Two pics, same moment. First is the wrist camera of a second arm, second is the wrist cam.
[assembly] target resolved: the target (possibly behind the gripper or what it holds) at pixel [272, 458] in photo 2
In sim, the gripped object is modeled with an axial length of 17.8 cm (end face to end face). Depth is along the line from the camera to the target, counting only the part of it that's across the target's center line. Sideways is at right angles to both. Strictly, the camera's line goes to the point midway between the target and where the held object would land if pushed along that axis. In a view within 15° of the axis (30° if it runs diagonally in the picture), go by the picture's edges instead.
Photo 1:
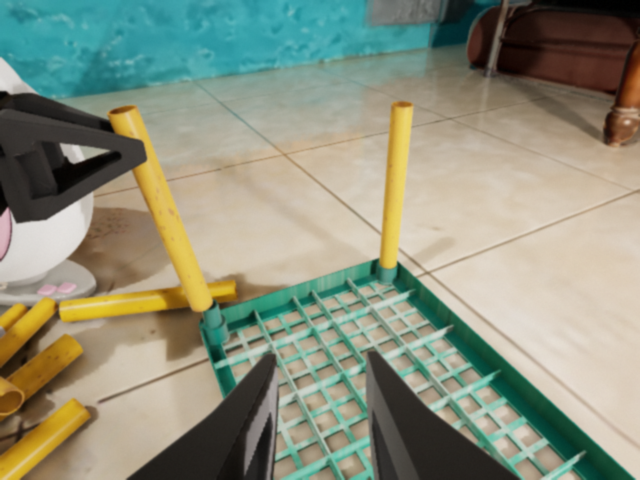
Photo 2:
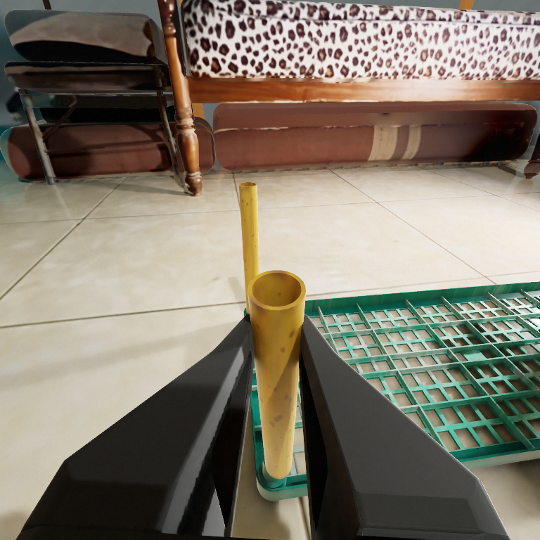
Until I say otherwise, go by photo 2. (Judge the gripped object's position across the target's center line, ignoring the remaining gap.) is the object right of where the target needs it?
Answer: yes
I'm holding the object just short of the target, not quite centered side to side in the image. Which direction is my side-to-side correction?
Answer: Leftward.
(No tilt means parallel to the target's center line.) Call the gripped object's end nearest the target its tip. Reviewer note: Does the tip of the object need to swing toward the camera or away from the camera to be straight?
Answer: The tip needs to swing 7° toward the camera.
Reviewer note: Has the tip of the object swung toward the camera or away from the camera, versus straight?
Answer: The tip has swung 7° away from the camera.
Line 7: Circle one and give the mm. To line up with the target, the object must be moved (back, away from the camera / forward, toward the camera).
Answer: Back, away from the camera, 6 mm
